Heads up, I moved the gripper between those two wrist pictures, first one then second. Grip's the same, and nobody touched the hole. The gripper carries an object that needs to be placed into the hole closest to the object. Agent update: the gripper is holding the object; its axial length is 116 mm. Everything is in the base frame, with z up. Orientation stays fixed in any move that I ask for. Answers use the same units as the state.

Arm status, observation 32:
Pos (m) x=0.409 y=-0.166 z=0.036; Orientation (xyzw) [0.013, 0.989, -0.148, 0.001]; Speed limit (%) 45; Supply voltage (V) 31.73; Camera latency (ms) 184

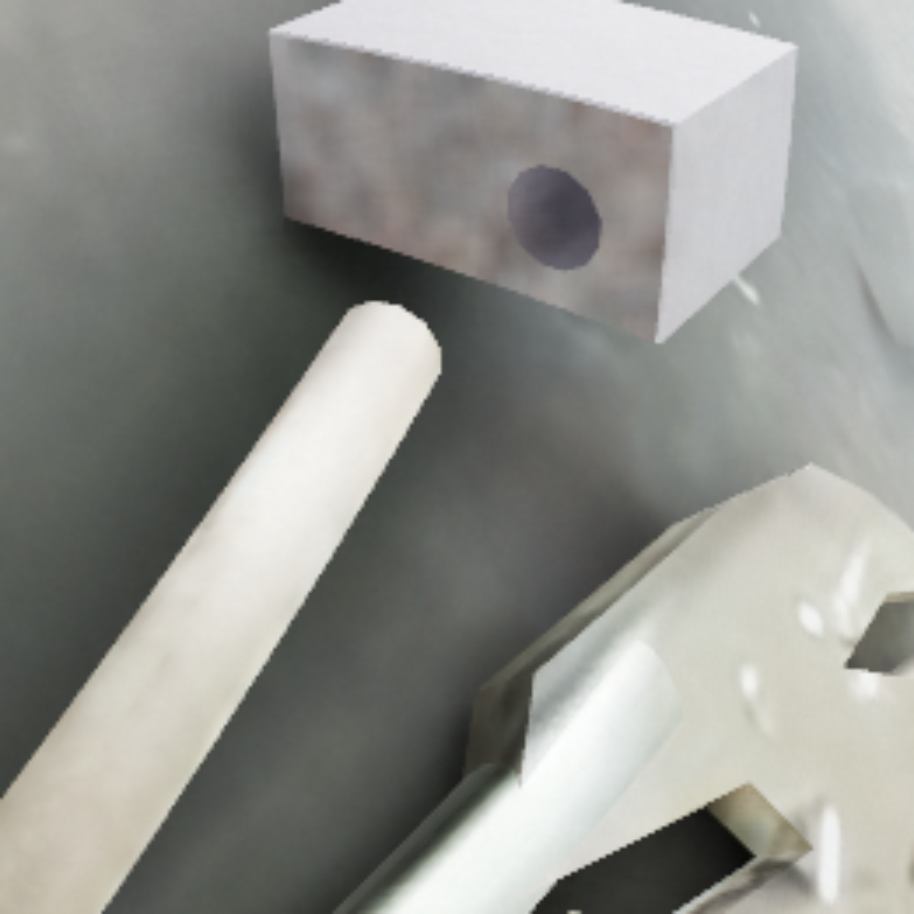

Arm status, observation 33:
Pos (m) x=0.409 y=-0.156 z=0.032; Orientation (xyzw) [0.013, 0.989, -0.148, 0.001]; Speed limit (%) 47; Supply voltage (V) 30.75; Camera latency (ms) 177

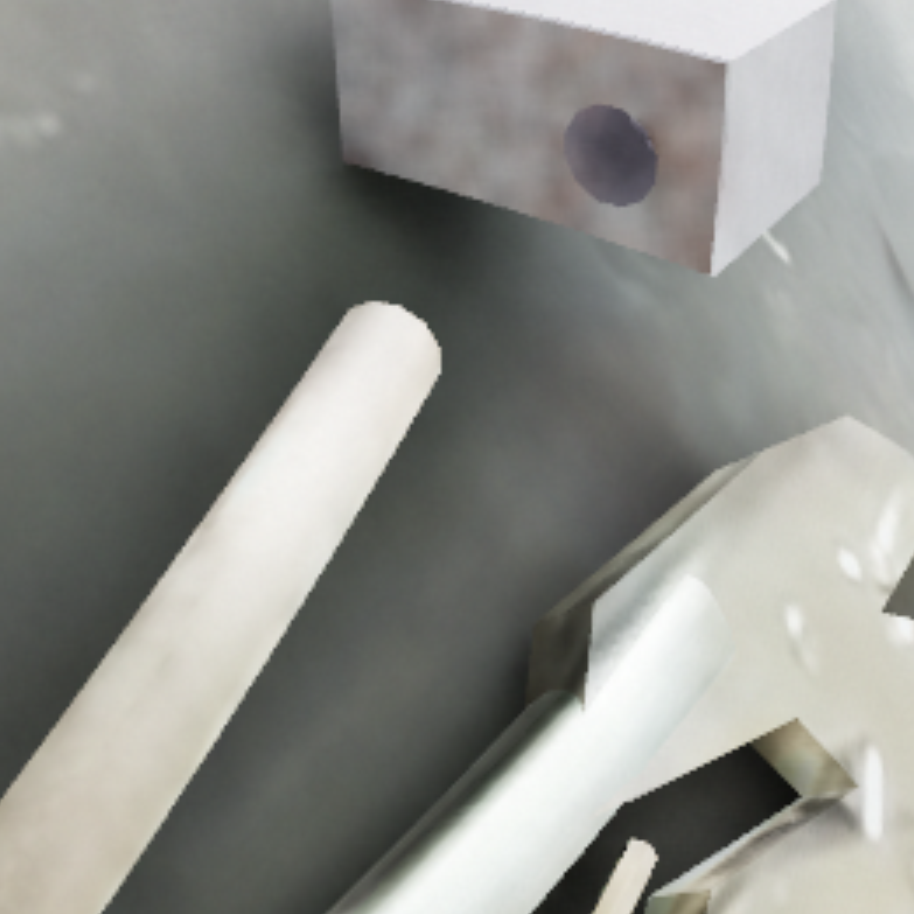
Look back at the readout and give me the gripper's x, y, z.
x=0.409 y=-0.156 z=0.032
